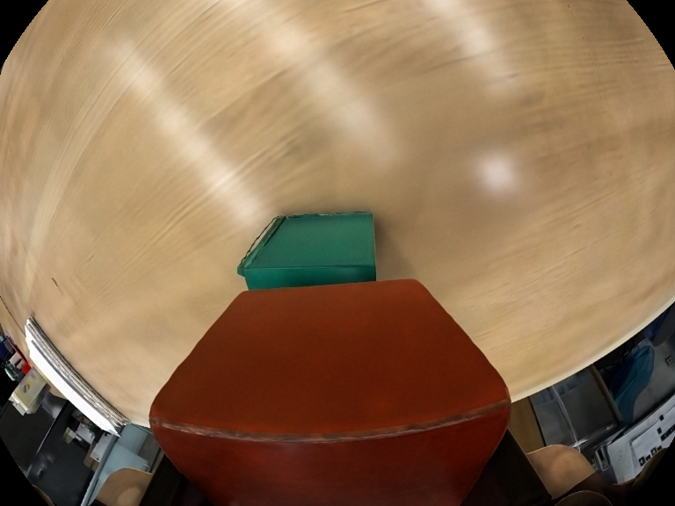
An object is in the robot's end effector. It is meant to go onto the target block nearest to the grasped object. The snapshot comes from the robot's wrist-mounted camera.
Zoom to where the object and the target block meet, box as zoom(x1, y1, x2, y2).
zoom(190, 116, 580, 506)
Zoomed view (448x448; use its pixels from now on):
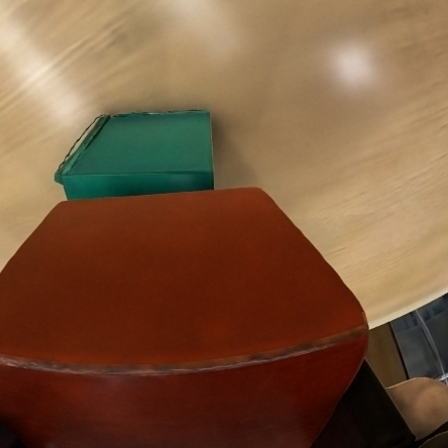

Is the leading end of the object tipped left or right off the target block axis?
Left

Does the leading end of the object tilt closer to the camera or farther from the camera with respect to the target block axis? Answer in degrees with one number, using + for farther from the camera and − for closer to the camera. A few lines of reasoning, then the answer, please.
If it were straight, the object would be seen about 51° from end-on
It's seen about 36° from end-on
Its back end leans 51 - 36 = 15° closer to the camera, so its leading end points farther from the camera
So: 15

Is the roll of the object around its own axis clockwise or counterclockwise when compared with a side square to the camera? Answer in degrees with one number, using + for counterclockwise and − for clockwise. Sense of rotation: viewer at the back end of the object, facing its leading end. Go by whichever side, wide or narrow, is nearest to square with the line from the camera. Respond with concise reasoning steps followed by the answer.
Across its leading end, its midline runs from [76, 280] to [256, 267]
Square to the camera, that would run from [75, 275] to [256, 271]
So it's rolled about 3° counterclockwise
So: 3

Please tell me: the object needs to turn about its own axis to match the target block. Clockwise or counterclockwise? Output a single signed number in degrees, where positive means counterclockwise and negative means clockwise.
1

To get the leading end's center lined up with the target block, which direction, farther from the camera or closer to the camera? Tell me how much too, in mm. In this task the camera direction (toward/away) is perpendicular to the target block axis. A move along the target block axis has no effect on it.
0.1 mm closer
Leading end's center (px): [166, 277]
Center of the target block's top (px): [140, 234]
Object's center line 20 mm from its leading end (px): [167, 328]
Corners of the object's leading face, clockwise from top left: [58, 198], [260, 184], [250, 328], [94, 338]
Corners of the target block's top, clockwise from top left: [53, 174], [214, 170], [214, 280], [89, 276]
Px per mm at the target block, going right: 3.2
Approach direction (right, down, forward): [0.09, -0.47, 0.88]
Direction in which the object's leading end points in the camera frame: [-0.02, -0.24, 0.97]
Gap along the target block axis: 14.8 mm
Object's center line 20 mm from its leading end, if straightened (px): [157, 341]
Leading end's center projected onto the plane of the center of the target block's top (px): [170, 240]
